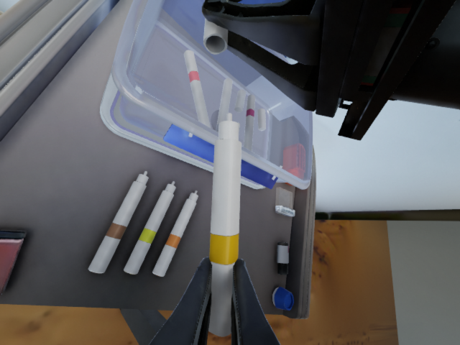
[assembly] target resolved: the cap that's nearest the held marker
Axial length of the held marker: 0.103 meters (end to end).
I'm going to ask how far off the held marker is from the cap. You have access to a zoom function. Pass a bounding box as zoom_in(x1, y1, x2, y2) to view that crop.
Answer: zoom_in(70, 0, 300, 230)
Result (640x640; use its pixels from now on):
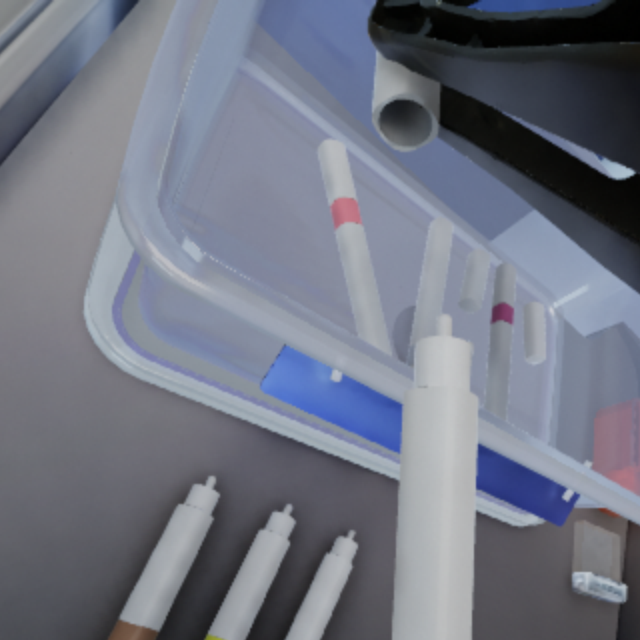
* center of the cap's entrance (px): [405, 123]
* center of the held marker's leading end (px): [444, 314]
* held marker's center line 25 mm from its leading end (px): [439, 446]
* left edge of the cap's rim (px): [378, 121]
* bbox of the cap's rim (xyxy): [378, 98, 432, 146]
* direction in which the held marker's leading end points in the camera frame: [0.04, -0.99, 0.12]
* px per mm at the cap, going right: 4.9
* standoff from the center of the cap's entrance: 43.6 mm
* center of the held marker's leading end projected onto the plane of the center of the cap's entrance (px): [451, 123]
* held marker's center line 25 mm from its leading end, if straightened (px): [440, 442]
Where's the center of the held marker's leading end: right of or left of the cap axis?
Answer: right
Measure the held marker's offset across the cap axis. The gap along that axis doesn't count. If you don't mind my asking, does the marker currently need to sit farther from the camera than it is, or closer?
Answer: farther
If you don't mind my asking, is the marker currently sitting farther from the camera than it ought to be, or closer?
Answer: closer
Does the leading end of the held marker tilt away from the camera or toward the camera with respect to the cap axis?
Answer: toward
